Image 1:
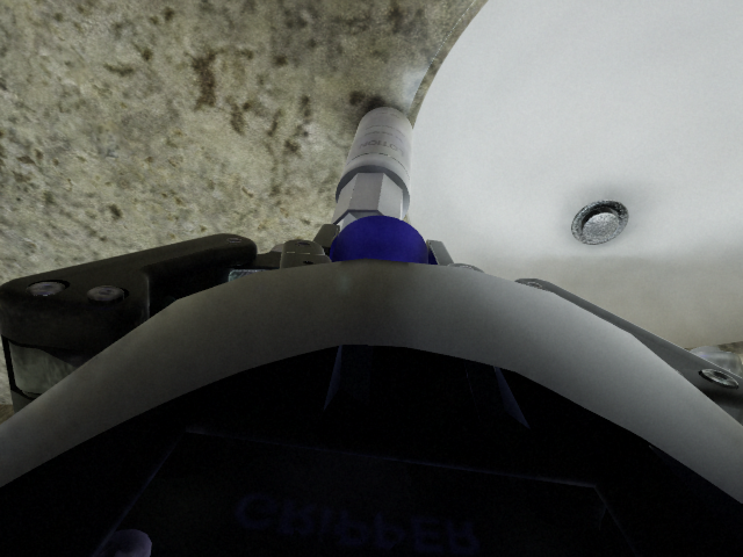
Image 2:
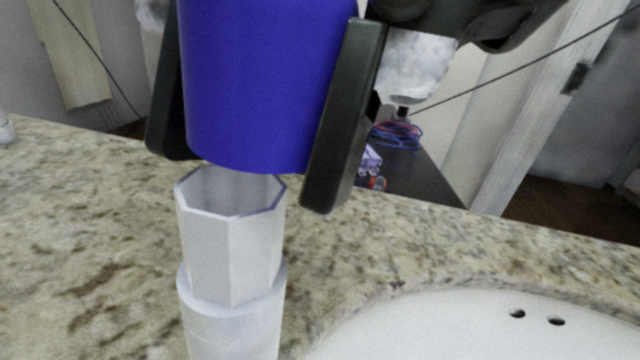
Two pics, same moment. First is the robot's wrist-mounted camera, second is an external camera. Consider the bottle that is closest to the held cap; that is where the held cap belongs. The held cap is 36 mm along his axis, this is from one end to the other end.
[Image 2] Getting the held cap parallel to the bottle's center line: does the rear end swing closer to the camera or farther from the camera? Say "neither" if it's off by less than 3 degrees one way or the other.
neither
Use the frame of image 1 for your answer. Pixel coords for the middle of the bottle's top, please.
(364, 240)
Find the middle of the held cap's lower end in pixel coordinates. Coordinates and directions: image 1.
(380, 256)
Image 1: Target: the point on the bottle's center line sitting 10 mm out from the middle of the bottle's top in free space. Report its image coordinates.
(362, 254)
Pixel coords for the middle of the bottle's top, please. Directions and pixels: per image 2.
(232, 185)
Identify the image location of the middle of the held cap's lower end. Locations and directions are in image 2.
(264, 139)
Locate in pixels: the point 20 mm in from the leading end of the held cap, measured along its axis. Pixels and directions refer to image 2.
(269, 54)
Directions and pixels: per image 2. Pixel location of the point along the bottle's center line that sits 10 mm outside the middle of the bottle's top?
(232, 153)
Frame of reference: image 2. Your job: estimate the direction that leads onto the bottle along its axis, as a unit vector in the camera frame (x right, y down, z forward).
[-0.15, 0.85, 0.50]
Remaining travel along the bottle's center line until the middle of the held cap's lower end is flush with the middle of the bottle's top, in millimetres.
14.8 mm
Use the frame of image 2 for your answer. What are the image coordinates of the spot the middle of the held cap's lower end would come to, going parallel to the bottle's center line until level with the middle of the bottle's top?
(262, 187)
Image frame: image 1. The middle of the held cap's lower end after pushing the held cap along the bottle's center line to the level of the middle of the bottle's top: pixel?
(382, 235)
